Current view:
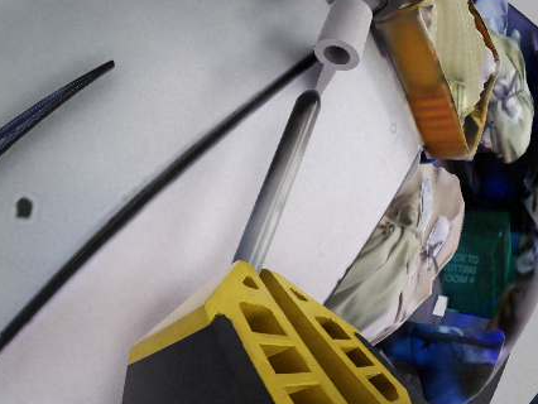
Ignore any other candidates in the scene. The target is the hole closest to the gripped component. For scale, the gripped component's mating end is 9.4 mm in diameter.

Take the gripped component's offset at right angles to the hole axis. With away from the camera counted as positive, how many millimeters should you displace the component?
3.9 mm

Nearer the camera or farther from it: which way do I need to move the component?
Farther from it.

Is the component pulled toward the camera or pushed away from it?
pulled

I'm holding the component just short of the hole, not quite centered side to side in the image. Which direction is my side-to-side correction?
Rightward.

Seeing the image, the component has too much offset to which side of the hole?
The left

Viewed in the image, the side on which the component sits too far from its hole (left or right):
Left
